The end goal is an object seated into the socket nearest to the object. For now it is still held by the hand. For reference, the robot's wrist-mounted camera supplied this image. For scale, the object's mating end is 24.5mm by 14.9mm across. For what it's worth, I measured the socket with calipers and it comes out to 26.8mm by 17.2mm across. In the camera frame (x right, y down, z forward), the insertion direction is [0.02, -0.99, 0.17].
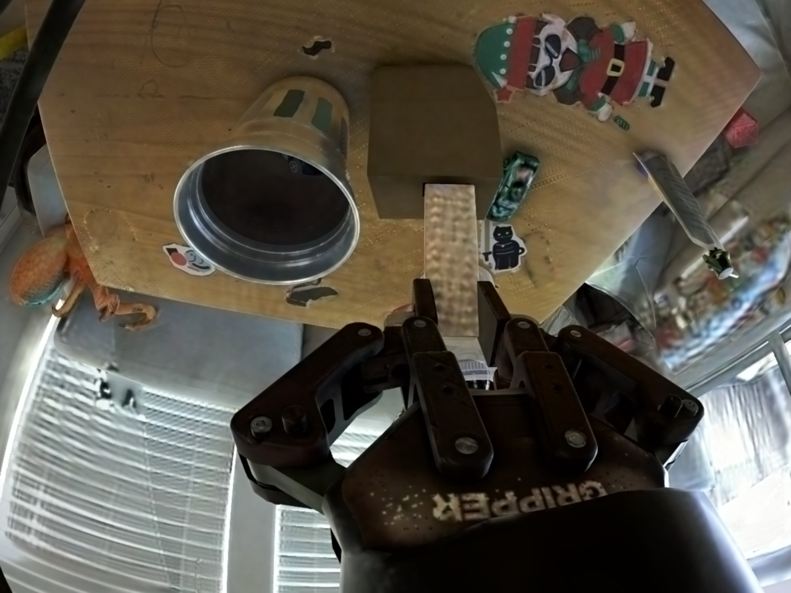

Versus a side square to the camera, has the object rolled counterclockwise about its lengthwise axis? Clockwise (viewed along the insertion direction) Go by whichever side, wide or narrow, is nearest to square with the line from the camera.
no

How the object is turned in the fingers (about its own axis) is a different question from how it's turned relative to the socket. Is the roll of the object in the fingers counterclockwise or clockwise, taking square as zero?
counterclockwise

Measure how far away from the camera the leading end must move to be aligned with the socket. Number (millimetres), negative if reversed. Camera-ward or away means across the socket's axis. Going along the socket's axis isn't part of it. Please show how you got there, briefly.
Leading end at (448, 190), socket at (447, 190)
Gap along the axis ≈ 3.5 mm
Pushed straight in, it lands at (448, 184)
Its miss has a component of 5.5 px toward the camera
Scale that way ≈ 0.84 px/mm
Offset = 5.5 / 0.84 = 6.5 mm
So: 6.5

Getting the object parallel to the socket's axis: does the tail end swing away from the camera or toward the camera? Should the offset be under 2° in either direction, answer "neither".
away

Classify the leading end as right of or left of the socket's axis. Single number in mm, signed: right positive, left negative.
0.4

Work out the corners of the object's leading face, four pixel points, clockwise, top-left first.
(424, 183), (474, 184), (470, 198), (424, 197)

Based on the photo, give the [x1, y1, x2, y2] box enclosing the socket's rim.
[422, 182, 475, 197]

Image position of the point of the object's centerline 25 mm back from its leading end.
(450, 235)

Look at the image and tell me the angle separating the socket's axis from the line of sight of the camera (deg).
64°

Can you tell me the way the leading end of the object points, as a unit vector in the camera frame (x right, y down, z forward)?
[0.03, -0.97, 0.23]

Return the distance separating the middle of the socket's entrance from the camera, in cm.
20.3 cm

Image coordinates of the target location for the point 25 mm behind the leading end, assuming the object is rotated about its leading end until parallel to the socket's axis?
(449, 237)
